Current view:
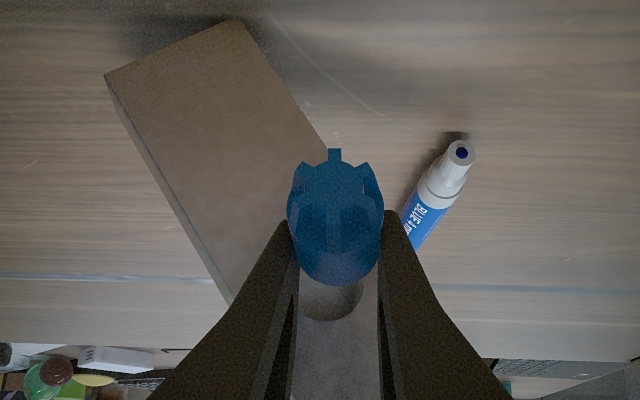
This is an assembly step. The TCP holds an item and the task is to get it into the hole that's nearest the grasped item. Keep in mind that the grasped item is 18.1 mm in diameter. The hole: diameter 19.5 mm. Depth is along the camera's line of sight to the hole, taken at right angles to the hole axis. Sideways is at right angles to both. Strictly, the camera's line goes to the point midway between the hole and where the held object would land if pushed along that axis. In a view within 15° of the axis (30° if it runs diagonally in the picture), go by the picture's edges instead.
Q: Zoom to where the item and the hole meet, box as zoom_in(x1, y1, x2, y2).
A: zoom_in(220, 150, 450, 380)
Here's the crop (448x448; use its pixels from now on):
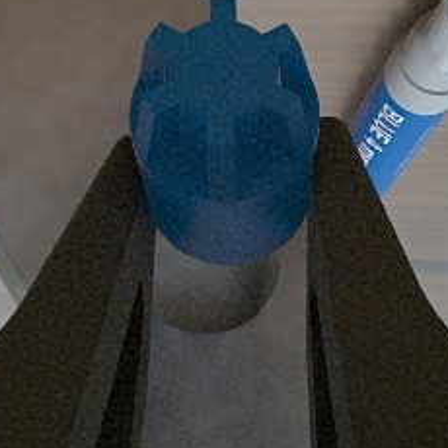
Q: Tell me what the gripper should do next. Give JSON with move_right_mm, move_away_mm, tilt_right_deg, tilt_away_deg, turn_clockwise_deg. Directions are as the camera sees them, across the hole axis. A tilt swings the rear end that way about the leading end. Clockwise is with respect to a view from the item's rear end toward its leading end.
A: {"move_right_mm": 0.3, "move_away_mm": -0.1, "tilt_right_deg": 9, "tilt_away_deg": -1, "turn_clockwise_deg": 0}
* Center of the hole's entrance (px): [204, 257]
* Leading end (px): [228, 188]
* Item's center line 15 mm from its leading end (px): [225, 131]
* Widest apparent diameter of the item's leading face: 165 px
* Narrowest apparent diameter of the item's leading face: 153 px
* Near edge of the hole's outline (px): [176, 328]
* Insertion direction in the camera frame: [-0.10, 0.37, 0.92]
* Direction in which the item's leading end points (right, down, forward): [0.05, 0.43, 0.90]
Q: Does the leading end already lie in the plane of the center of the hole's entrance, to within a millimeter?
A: No
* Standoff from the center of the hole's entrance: 27.6 mm
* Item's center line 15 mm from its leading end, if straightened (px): [247, 140]
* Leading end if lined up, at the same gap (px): [230, 190]
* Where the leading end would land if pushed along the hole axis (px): [202, 255]
